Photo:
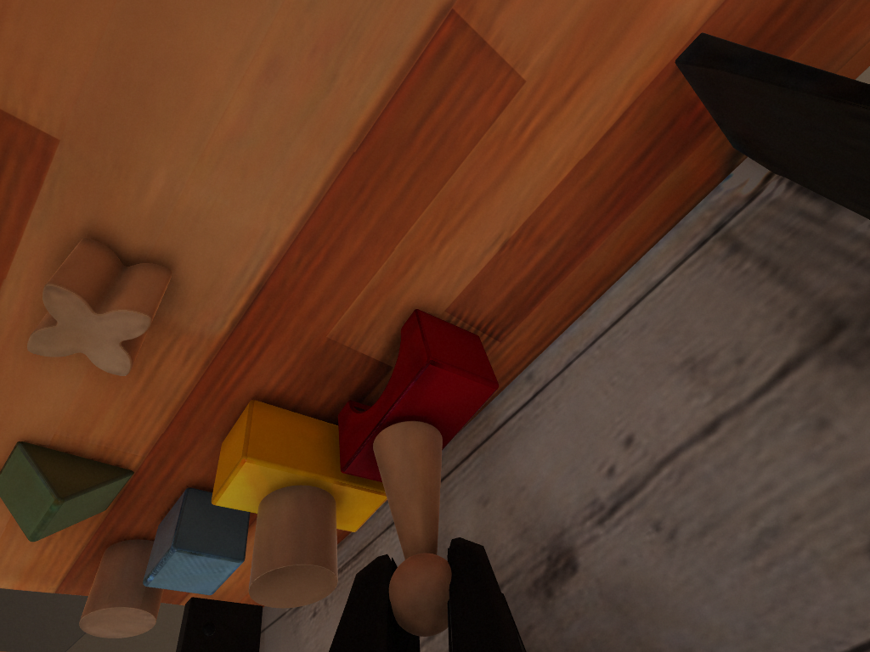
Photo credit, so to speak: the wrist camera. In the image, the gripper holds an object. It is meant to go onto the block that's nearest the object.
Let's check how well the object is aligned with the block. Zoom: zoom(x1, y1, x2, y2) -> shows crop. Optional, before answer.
zoom(250, 192, 710, 652)
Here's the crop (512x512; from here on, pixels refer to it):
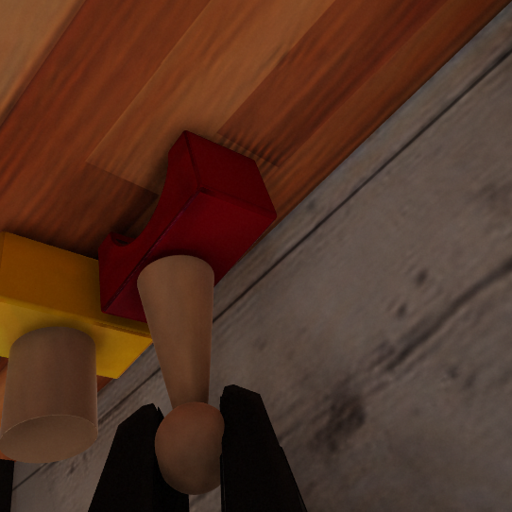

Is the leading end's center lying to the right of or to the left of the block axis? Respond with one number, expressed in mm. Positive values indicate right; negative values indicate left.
-4.1

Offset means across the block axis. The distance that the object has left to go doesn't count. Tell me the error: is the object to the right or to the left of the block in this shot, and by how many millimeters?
To the left, 4.1 millimeters
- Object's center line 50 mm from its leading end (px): (195, 445)
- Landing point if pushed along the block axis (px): (174, 273)
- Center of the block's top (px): (186, 267)
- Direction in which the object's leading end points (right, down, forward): [-0.14, -0.63, 0.76]
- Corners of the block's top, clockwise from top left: (200, 187), (279, 218), (175, 331), (99, 314)

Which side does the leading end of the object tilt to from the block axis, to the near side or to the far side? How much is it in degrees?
Near side, 1.3°
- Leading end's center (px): (175, 279)

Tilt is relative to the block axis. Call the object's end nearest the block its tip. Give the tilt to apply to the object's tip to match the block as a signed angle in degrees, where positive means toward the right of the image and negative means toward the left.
-3.3°

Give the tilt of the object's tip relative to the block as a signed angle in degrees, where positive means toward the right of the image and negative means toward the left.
+3.3°
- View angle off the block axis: 50.6°

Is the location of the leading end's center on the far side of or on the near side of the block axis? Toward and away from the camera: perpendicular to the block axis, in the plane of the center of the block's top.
Far side

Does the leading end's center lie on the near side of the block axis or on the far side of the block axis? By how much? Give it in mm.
Far side, 1.6 mm
